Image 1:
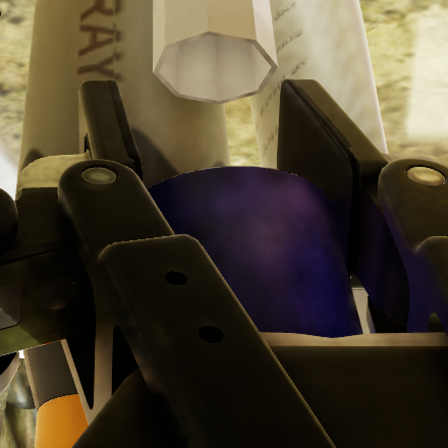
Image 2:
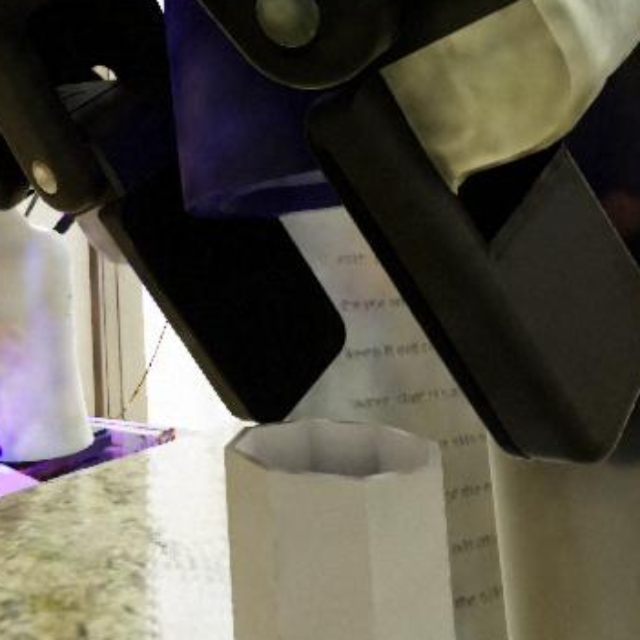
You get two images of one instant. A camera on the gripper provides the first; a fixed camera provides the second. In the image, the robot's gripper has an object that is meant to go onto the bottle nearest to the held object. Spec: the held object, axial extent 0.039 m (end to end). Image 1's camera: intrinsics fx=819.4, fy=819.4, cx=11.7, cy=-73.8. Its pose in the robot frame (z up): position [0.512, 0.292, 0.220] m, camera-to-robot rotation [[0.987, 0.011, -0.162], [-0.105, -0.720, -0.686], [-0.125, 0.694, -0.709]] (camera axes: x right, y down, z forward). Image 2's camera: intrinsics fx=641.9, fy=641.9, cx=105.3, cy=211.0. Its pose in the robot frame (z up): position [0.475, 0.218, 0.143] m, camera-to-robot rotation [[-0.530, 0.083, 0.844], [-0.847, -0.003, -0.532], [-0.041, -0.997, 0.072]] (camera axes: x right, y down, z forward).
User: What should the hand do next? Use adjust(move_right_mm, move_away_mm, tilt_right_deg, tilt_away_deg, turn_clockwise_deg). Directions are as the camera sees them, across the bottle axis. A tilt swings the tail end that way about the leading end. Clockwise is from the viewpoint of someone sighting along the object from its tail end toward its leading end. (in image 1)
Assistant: adjust(-0.2, -3.8, -6, 0, 0)
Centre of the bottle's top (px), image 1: (213, 69)
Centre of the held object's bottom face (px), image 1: (224, 217)
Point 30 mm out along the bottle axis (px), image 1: (222, 214)
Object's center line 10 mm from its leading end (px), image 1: (234, 274)
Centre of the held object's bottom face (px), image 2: (331, 193)
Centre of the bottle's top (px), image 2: (330, 444)
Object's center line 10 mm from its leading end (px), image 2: (318, 114)
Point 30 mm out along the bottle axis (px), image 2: (313, 180)
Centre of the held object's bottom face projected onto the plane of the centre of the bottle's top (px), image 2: (348, 437)
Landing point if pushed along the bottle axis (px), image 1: (215, 81)
